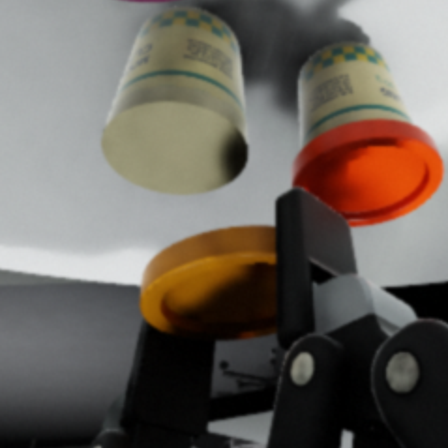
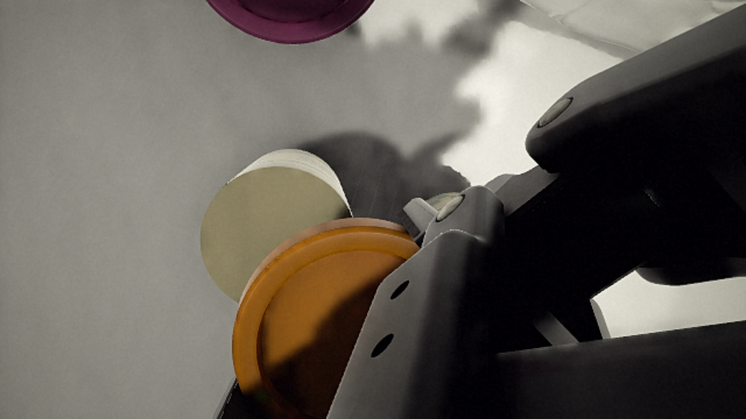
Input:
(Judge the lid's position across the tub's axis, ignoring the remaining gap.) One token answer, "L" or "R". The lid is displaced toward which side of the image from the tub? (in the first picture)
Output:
R
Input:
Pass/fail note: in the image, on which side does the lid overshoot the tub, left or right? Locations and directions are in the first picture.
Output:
Right
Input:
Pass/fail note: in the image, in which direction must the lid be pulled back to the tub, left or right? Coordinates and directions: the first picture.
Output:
Left
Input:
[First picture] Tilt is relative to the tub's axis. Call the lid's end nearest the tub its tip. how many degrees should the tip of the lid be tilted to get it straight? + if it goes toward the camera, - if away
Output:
+2°
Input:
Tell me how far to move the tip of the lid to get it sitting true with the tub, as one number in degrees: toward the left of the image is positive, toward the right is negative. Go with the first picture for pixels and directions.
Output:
-4°
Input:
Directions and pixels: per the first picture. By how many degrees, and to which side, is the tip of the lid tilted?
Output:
4° to the left
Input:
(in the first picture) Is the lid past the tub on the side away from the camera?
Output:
Yes
